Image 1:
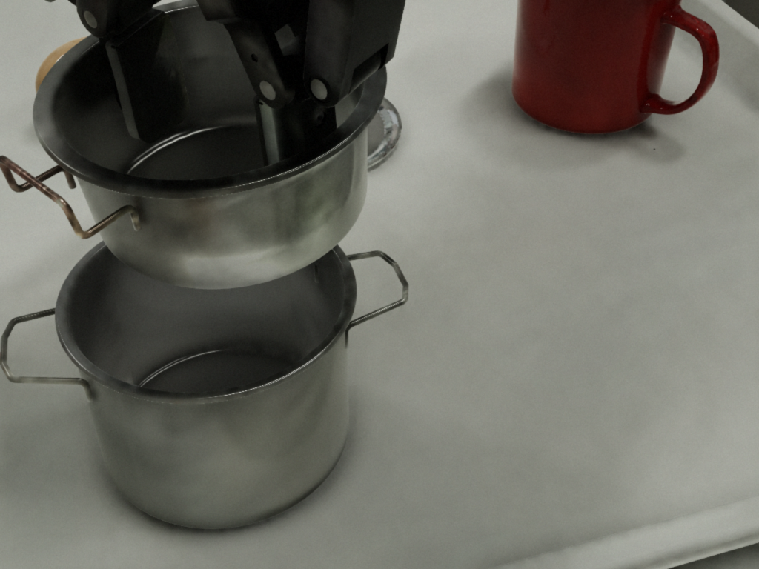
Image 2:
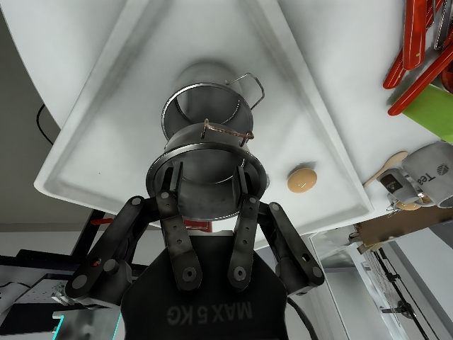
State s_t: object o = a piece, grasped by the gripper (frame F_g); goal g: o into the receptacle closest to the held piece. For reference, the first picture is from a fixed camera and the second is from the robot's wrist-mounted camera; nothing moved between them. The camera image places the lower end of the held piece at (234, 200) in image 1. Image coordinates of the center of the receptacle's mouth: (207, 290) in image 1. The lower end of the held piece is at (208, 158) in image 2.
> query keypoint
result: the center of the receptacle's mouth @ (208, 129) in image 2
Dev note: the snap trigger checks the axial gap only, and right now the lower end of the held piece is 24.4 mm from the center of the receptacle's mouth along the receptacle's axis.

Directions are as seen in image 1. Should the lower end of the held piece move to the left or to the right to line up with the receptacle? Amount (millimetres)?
left, 12.0 mm
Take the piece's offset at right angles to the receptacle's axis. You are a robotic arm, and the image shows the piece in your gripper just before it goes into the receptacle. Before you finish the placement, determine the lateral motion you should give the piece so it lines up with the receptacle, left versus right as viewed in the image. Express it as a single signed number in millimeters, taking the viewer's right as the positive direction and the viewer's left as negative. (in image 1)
-12.0 mm
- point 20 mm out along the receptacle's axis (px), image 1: (200, 242)
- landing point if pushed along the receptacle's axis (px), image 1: (240, 260)
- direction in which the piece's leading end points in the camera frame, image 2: [-0.08, -0.69, 0.72]
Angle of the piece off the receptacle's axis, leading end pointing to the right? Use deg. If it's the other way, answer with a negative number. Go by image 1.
3.5
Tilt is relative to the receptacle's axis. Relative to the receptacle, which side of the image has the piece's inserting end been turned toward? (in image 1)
Right
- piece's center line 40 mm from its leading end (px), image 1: (213, 95)
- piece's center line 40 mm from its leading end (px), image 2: (208, 187)
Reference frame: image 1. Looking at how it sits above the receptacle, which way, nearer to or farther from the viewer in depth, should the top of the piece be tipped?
Away from the viewer
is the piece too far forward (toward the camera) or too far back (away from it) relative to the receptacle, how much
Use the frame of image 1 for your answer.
too far back, 13.6 mm
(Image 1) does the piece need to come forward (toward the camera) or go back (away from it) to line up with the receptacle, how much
forward, 13.6 mm
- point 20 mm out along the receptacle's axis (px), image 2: (208, 141)
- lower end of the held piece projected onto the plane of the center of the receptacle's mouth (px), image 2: (208, 143)
